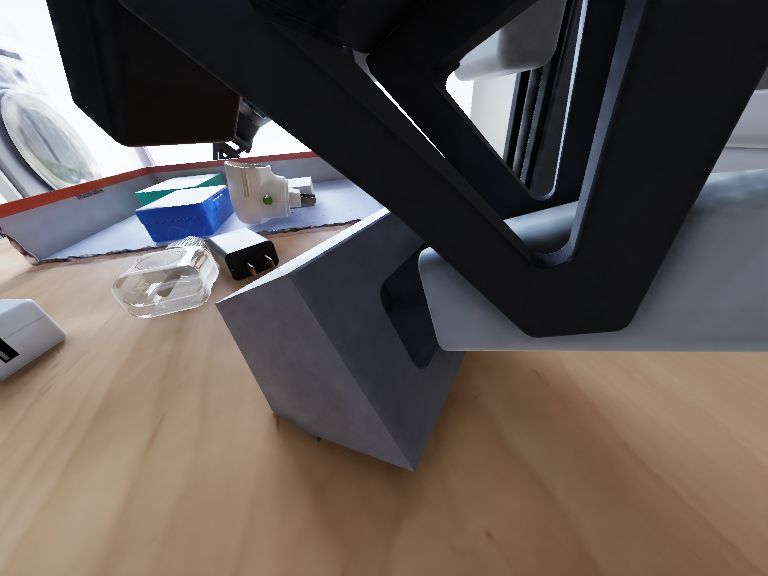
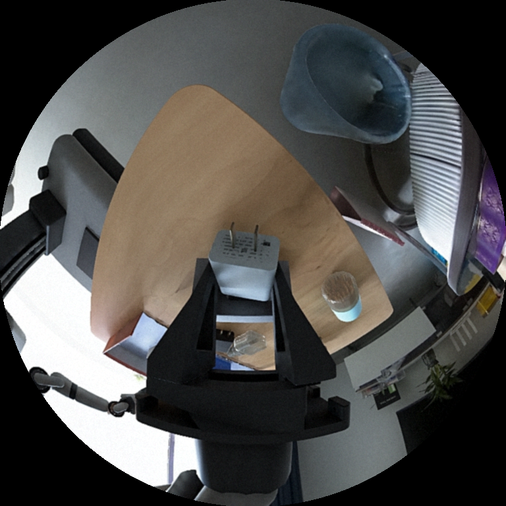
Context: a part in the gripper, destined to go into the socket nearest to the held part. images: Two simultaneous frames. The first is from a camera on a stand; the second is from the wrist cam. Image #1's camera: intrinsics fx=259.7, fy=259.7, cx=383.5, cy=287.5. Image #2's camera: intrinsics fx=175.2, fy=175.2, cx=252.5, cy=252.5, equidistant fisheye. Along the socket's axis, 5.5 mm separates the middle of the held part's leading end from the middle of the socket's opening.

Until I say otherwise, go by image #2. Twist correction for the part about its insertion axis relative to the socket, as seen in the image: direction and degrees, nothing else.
counterclockwise 11°

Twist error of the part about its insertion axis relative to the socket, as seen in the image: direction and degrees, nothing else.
clockwise 11°

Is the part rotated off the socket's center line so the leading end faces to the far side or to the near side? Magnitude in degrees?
near side, 4°

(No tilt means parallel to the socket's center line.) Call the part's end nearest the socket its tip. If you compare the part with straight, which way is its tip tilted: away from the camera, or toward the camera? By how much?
Toward the camera, 4 degrees

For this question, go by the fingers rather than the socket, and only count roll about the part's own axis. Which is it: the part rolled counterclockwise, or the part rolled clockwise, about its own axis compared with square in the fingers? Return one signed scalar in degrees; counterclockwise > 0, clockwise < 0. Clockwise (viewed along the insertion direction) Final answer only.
-11

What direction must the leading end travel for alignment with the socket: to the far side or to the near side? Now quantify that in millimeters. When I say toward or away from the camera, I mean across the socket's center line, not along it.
far side, 0.9 mm
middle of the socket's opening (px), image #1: (431, 292)
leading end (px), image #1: (452, 282)
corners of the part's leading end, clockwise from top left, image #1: (412, 254), (461, 230), (477, 299), (439, 358)
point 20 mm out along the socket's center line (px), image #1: (504, 279)
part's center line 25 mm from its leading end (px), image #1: (559, 266)
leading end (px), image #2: (247, 284)
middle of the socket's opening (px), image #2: (250, 286)
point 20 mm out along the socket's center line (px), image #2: (252, 277)
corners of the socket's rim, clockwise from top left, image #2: (227, 271), (273, 272), (275, 300), (226, 300)
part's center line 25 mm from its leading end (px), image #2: (246, 268)
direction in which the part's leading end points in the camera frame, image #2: [0.00, 0.58, 0.81]
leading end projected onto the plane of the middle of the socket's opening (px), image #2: (246, 286)
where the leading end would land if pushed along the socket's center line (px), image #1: (435, 285)

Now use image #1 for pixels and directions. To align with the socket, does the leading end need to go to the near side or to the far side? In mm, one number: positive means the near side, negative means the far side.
+2.9

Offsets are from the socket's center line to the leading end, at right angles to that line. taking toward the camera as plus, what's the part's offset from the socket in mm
-2.9 mm
